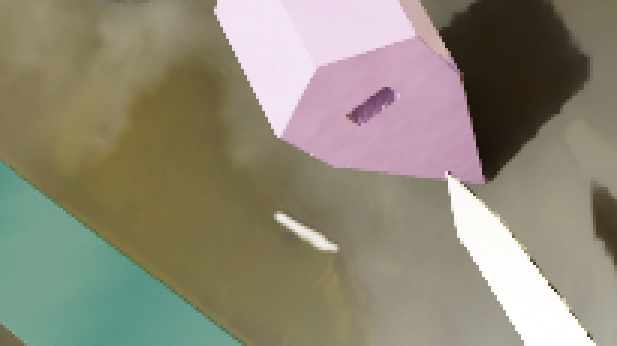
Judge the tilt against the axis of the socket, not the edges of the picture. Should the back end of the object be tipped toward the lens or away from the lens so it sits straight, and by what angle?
Toward the lens, 7°
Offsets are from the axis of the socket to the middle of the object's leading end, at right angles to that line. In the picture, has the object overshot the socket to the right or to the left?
It has overshot to the right.
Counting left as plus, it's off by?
-7.6 mm
